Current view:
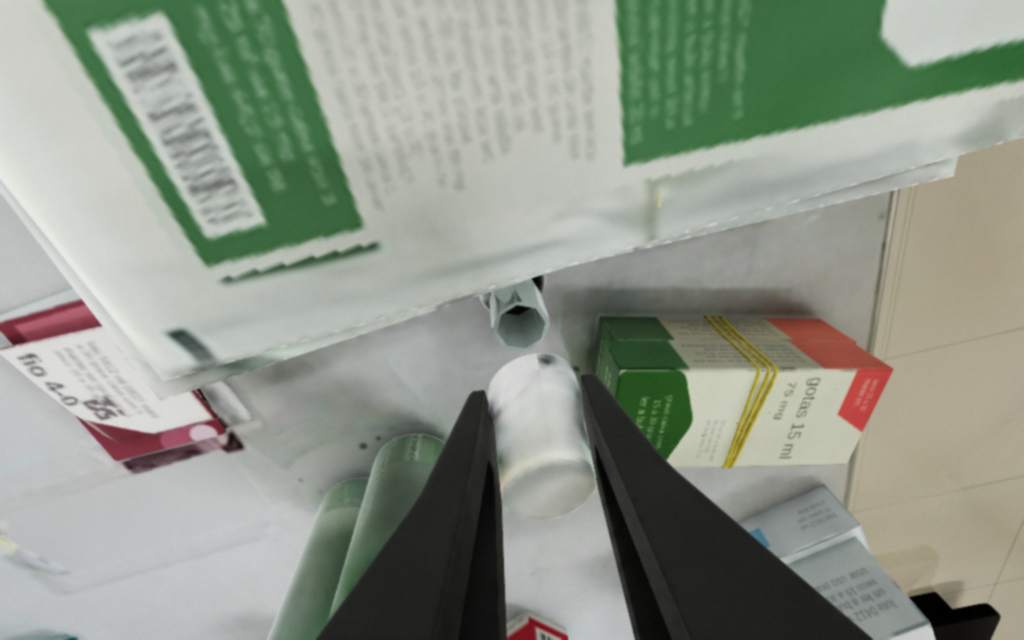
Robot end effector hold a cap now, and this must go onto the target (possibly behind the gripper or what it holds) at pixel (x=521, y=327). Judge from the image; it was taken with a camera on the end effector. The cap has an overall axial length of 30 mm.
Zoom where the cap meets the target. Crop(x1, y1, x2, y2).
crop(390, 250, 660, 520)
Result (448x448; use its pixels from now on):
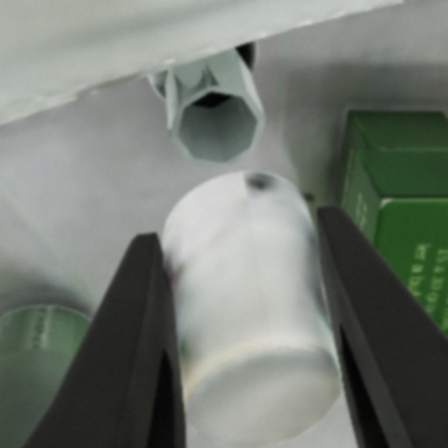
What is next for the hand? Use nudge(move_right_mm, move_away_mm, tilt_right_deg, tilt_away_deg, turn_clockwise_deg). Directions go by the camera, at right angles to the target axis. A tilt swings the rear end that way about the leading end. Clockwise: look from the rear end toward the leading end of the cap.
nudge(0.2, -2.0, 1, -6, 0)
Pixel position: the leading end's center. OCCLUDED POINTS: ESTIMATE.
(235, 227)
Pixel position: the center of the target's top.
(217, 128)
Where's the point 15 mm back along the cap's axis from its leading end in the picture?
(247, 304)
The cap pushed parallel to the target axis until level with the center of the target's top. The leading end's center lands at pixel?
(218, 138)
